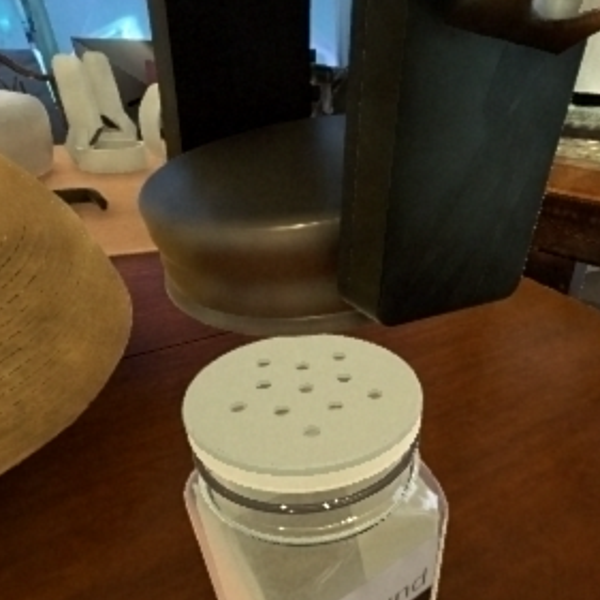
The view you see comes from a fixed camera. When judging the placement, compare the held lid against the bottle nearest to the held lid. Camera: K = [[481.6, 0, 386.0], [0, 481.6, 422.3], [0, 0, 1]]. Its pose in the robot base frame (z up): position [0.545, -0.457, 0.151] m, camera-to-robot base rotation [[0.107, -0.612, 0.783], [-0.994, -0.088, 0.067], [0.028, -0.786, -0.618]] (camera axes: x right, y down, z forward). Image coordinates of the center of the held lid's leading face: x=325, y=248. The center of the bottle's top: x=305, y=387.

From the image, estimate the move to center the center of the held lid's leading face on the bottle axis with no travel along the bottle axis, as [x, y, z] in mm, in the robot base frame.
[-2.8, 4.0, 0.0]
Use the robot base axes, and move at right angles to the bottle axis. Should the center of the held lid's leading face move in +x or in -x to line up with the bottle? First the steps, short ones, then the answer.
Move right ≈ -4.6 mm, along [0.25, -0.97, 0.00]
Move away from the camera ≈ -1.7 mm, along [0.97, 0.25, 0.00]
x: -4.6 × 0.25 + -1.7 × 0.97 = -2.8 mm
Final answer: -x
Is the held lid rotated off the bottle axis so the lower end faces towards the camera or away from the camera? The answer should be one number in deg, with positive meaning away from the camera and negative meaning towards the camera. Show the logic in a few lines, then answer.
If it were straight, the held lid would be seen about 72° from end-on
It's seen about 66° from end-on
Its top leans 72 - 66 = 6° towards the camera, so its lower end points away from the camera
Final answer: 6
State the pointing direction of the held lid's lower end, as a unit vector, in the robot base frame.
[0.13, -0.11, -0.99]
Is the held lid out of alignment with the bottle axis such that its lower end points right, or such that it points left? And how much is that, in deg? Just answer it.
Right, 8°
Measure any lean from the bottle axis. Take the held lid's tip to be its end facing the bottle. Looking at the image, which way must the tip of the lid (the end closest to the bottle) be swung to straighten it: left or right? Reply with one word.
left
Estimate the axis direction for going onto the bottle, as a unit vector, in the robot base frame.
[0.00, 0.00, -1.00]
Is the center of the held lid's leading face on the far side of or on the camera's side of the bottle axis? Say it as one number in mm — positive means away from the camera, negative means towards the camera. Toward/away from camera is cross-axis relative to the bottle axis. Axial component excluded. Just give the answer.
1.7
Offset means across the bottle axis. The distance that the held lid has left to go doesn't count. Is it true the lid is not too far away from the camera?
No
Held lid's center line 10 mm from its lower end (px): x=311, y=173
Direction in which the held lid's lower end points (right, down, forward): [0.09, 0.70, 0.70]
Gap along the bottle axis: 22.7 mm
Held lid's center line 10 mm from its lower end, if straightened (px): x=322, y=171
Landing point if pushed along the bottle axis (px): x=332, y=380
